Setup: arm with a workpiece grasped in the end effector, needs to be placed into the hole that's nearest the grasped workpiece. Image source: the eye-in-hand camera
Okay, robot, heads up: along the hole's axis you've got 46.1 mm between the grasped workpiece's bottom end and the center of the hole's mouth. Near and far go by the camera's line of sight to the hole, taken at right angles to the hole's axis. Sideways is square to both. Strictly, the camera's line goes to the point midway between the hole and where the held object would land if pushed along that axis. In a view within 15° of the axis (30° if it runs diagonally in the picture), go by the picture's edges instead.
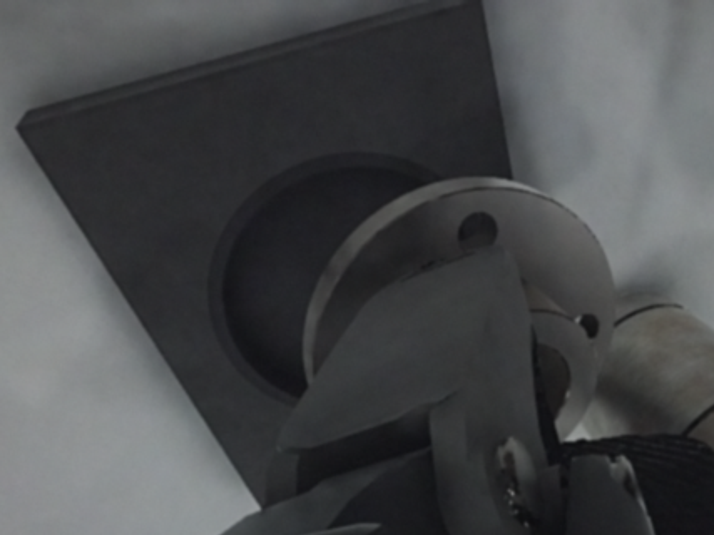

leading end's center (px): [464, 337]
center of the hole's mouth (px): [363, 298]
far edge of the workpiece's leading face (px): [518, 434]
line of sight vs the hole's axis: 28°
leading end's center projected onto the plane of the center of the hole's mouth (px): [397, 243]
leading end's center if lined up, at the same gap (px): [418, 403]

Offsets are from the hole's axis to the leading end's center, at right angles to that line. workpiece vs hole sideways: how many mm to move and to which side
14 mm, left

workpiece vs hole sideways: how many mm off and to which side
14 mm, right

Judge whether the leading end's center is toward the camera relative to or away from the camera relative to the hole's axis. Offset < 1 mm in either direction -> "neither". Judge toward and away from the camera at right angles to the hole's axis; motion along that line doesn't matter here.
toward

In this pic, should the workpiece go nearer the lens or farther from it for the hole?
Farther

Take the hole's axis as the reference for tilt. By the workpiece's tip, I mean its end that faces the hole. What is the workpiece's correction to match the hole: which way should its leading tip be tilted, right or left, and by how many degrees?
Right, 3 degrees

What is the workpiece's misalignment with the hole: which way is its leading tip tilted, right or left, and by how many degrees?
Left, 3 degrees

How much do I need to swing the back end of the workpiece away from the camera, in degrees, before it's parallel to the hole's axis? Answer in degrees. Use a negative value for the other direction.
0
